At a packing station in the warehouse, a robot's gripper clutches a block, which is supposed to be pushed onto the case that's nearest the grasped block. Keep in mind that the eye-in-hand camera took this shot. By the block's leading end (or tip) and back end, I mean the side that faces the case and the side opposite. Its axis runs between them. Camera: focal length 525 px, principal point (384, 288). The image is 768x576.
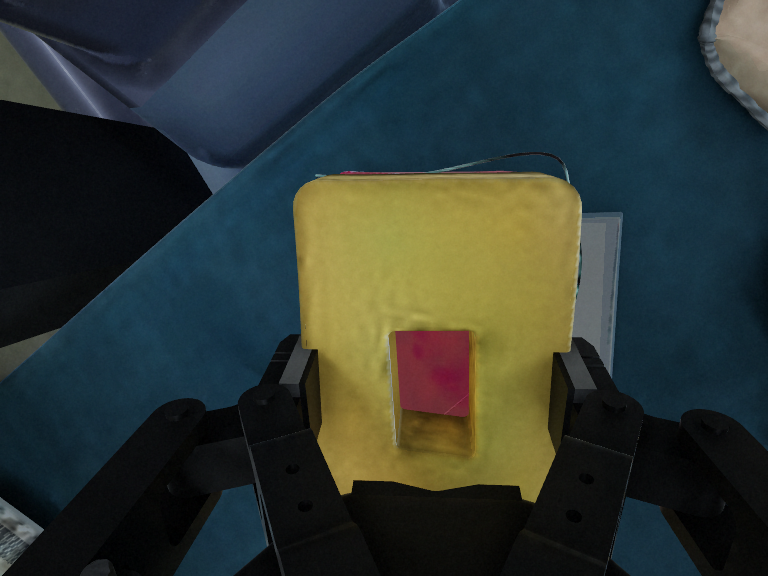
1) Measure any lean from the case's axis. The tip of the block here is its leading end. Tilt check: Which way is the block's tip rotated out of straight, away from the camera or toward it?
The tip is rotated 3.6° toward the camera.
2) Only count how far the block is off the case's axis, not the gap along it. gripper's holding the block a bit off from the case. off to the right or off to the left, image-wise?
to the left
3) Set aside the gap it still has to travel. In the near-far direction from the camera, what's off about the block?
It's too near the camera.
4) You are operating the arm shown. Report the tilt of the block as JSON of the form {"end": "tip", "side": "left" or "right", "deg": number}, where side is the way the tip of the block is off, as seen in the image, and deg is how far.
{"end": "tip", "side": "left", "deg": 6.6}
